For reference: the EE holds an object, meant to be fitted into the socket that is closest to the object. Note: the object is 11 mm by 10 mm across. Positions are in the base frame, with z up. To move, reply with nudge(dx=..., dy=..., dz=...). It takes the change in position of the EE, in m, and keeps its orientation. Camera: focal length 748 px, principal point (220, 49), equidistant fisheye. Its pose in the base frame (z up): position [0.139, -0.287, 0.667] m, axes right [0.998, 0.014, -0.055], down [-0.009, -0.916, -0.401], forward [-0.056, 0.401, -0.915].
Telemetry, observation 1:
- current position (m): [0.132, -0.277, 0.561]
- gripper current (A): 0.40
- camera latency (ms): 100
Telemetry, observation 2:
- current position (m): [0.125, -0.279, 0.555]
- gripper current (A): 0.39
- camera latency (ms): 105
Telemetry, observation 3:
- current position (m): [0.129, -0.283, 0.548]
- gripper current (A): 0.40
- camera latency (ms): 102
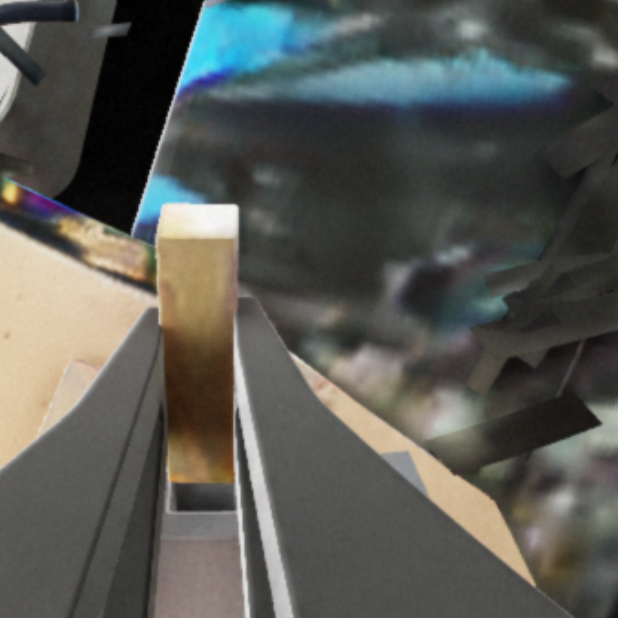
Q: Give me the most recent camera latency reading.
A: 102 ms

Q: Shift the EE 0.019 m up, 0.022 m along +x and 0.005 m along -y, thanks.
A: nudge(dx=0.022, dy=-0.005, dz=0.019)

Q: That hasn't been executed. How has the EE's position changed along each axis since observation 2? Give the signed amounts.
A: [0.004, -0.004, -0.007]
